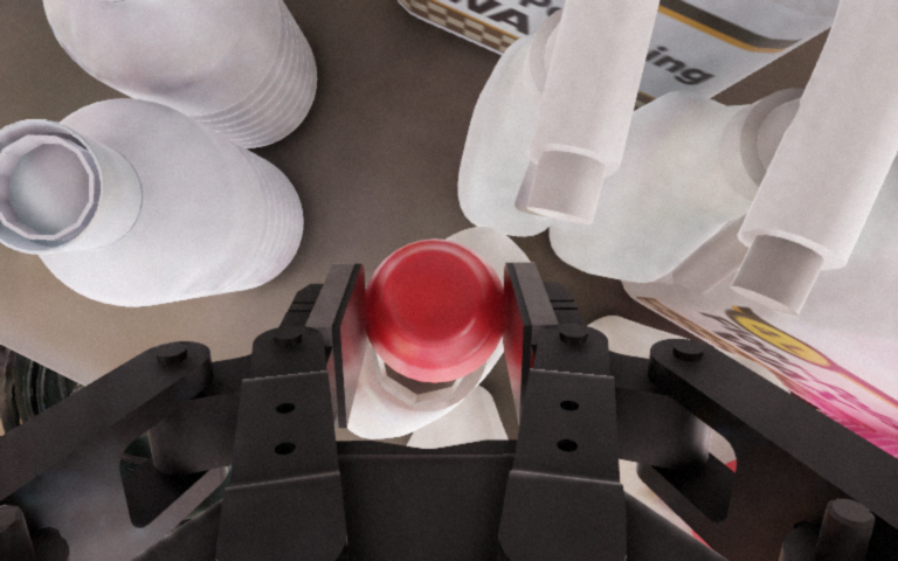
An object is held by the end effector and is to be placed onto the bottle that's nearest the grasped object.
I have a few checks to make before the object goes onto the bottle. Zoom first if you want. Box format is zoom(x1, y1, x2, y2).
zoom(300, 130, 670, 500)
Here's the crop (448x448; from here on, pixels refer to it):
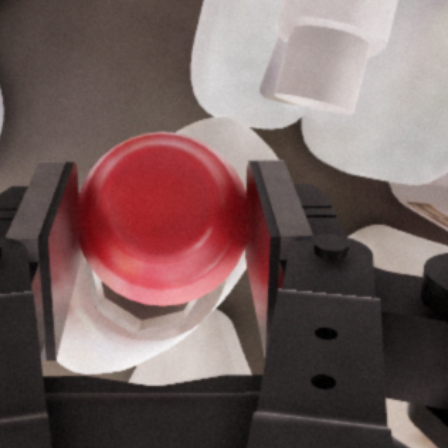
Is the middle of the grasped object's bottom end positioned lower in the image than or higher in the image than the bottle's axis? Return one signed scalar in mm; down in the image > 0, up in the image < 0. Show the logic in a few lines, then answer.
Leading end at (163,218), bottle at (149,270)
Gap along the axis ≈ 10.8 mm
Pushed straight on, it lands at (163,214)
Its miss has a component of 56.6 px up in the image
Scale that way ≈ 4.63 px/mm
Offset = 56.6 / 4.63 = 12.2 mm
Answer: -12.2
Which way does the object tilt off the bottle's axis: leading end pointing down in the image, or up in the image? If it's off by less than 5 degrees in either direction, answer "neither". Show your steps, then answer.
Leading end at (163,218)
20 mm back along its center line: (160,207)
If it were straight, that would be at (162,226)
The difference has a component of 19.1 px up in the image
At about 5.61 px/mm, that's 19.1 / 5.61 = 3.4 mm
Its back end leans asin(3.4 / 20) = 10° that way, so its leading end points down in the image
Answer: down
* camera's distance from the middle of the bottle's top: 18.0 cm
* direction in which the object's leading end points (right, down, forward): [0.00, 0.14, 0.99]
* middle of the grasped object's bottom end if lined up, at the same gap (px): (148,278)
